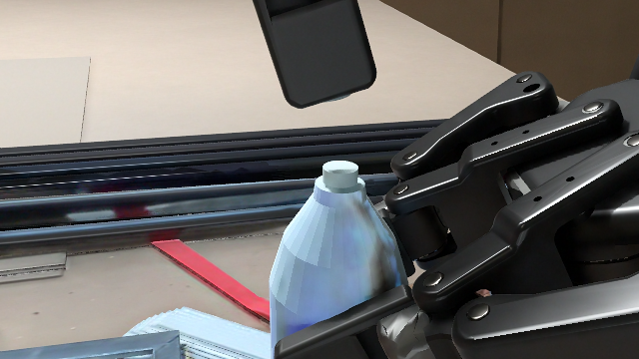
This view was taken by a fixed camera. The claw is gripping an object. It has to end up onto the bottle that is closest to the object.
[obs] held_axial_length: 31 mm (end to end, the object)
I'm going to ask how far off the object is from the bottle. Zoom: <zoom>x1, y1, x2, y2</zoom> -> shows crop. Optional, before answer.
<zoom>260, 80, 390, 210</zoom>
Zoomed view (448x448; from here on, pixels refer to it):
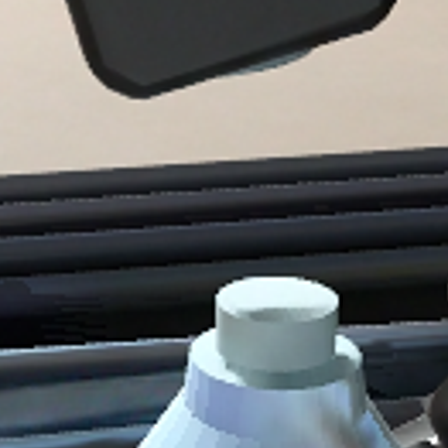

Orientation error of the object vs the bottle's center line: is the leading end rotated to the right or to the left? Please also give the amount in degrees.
Right, 8°

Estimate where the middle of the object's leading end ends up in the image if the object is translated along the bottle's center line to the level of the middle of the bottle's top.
[218, 294]

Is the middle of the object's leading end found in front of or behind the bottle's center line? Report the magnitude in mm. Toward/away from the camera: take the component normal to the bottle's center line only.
Behind, 1 mm

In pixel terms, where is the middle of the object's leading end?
[224, 52]

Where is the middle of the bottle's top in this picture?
[277, 299]

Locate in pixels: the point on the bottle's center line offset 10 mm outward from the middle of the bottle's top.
[281, 170]

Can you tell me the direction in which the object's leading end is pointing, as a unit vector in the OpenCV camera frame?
[0.11, 0.92, 0.37]

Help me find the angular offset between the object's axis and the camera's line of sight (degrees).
75°

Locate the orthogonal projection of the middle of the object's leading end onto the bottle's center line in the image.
[285, 56]
